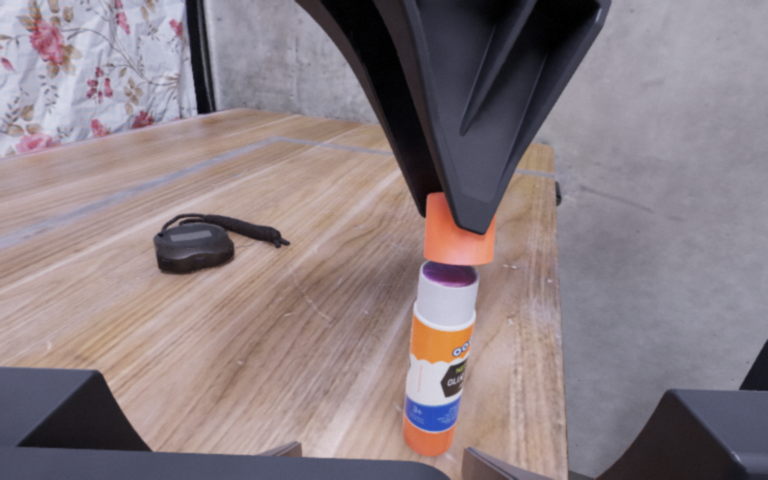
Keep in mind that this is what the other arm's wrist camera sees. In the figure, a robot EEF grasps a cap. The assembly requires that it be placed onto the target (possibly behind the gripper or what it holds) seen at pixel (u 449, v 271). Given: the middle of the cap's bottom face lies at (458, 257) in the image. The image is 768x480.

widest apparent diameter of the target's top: 61 px
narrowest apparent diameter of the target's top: 30 px
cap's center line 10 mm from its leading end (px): (459, 232)
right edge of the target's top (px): (480, 276)
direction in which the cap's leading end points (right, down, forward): [-0.02, 0.98, 0.18]
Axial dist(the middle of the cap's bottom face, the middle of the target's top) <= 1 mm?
no
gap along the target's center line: 9.0 mm
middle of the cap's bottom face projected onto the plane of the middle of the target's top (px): (455, 276)
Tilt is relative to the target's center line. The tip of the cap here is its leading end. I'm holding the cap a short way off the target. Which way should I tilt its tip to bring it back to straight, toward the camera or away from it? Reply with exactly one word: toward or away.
away
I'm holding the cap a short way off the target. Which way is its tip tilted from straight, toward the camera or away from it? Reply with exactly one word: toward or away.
toward
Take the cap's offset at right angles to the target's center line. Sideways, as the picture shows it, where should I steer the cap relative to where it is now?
Further left
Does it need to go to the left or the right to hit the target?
left
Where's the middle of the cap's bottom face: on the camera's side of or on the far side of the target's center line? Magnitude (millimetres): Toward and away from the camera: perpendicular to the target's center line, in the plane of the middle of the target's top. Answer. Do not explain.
camera's side, 3.2 mm
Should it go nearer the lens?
No
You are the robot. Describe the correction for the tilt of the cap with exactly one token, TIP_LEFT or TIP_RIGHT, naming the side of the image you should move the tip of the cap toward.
TIP_LEFT
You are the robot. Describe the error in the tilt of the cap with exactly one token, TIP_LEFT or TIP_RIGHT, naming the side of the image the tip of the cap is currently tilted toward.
TIP_RIGHT
